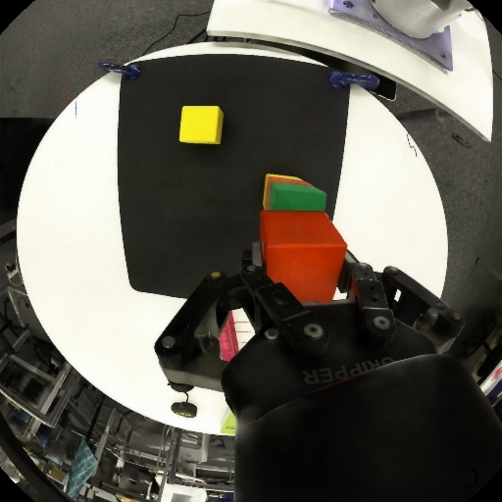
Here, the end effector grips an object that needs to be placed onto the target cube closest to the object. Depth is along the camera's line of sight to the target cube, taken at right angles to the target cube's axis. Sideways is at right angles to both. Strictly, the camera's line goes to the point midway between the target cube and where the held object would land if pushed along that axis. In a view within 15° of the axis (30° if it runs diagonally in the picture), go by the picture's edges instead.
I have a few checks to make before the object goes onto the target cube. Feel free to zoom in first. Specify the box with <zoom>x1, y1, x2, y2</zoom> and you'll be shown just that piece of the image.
<zoom>210, 140, 370, 300</zoom>
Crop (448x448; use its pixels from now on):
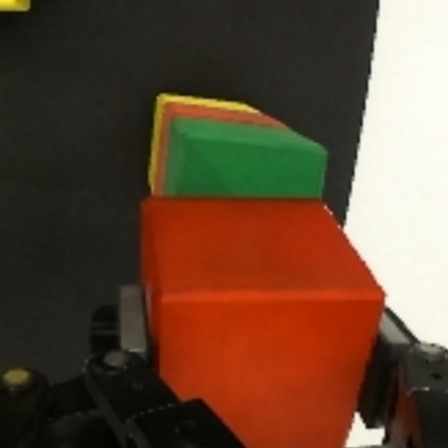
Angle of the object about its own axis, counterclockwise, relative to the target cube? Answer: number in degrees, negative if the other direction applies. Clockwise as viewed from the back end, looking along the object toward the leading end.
5
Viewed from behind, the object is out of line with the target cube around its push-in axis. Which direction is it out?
Counterclockwise
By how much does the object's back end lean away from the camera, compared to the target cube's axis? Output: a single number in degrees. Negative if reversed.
8
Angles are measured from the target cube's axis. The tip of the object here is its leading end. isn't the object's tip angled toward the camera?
yes
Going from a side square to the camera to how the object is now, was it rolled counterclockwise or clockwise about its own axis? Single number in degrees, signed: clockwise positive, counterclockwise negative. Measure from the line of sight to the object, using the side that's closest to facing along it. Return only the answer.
19
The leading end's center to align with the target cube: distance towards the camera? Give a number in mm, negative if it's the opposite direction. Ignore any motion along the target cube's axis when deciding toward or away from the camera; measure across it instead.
1.2
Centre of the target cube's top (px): (248, 213)
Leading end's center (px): (228, 275)
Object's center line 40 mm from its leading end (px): (253, 362)
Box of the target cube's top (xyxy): [169, 134, 329, 287]
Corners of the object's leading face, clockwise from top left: (142, 195), (322, 196), (298, 344), (141, 347)
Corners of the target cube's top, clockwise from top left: (184, 134), (329, 150), (305, 287), (169, 276)
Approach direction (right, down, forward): [0.00, -0.41, 0.91]
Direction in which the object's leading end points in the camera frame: [0.00, -0.55, 0.84]
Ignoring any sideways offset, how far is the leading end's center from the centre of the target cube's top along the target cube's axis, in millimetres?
Unclear from this far: probably 28 to 50 mm. A closer look would settle it.
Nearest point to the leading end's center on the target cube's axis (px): (272, 245)
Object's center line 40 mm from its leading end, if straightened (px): (256, 338)
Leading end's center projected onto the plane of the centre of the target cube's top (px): (211, 239)
